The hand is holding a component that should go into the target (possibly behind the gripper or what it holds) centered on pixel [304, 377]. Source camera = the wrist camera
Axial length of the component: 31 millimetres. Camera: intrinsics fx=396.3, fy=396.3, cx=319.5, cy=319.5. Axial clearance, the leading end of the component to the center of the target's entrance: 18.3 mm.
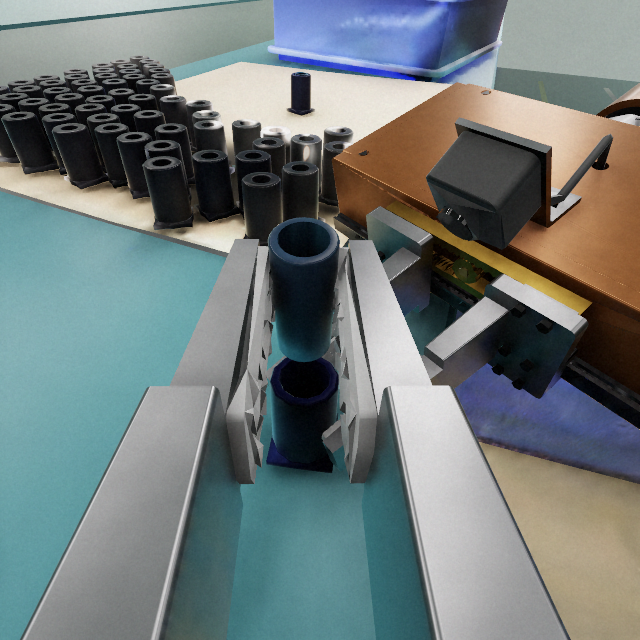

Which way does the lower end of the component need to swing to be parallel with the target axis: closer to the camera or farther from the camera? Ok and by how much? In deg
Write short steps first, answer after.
Lower end at [304, 340]
30 mm back along its center line: [304, 243]
If it were straight, that would be at [305, 225]
The difference has a component of 15.5 px closer to the camera
At about 2.84 px/mm, that's 15.5 / 2.84 = 5.5 mm
Its top leans asin(5.5 / 30) = 11° that way, so its lower end points farther from the camera
=> 11° closer
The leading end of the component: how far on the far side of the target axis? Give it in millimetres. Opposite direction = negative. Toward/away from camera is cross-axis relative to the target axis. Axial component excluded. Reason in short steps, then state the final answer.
Lower end at [304, 340], target at [304, 377]
Gap along the axis ≈ 18.3 mm
Pushed straight in, it lands at [303, 389]
Its miss has a component of 12.0 px closer to the camera
Scale that way ≈ 2.92 px/mm
Offset = 12.0 / 2.92 = 4.1 mm
=> -4.1
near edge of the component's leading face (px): [303, 363]
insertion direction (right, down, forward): [-0.04, 0.74, 0.67]
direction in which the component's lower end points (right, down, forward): [-0.03, 0.61, 0.79]
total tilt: 11°
